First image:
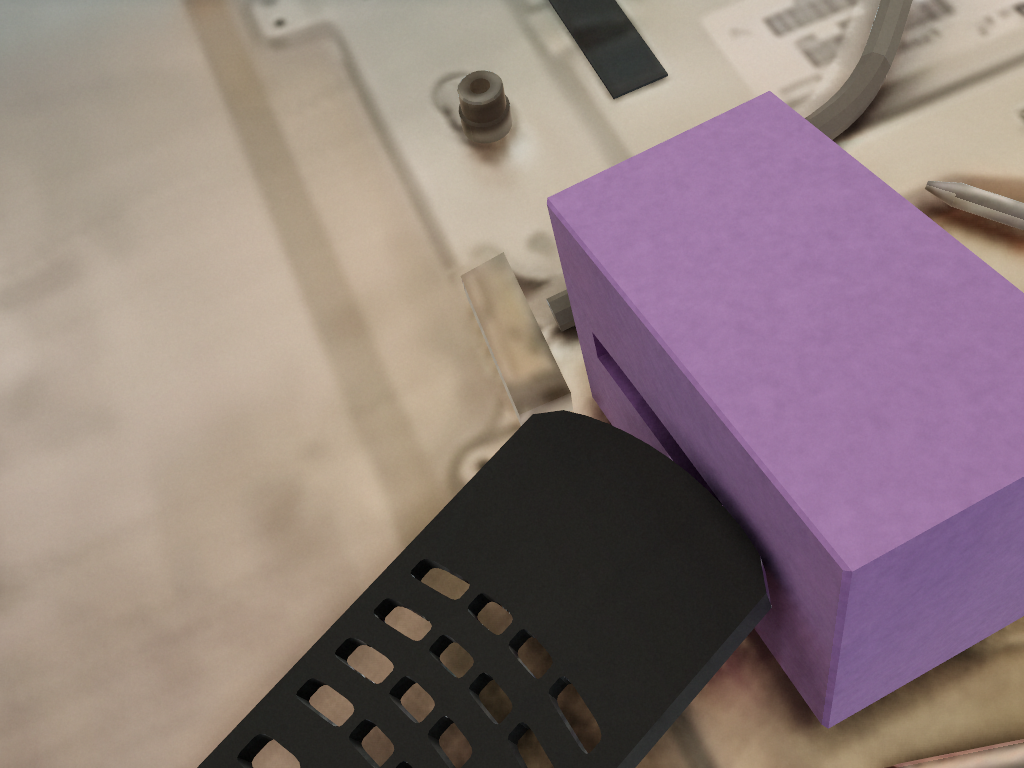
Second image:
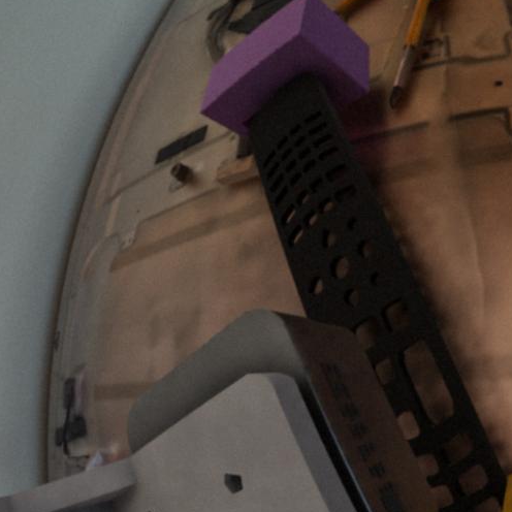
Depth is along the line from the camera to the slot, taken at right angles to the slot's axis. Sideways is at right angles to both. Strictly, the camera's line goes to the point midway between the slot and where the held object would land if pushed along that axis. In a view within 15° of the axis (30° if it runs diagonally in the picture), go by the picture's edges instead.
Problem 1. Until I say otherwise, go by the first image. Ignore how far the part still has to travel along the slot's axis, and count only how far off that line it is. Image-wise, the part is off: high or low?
Low

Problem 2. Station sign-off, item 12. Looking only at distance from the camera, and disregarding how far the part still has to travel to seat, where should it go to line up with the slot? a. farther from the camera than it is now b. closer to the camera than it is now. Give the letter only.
a

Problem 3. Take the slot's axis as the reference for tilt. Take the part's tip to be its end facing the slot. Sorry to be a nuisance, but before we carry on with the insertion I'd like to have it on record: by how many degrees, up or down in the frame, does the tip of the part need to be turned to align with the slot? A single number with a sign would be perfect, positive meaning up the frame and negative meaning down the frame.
-19.5°
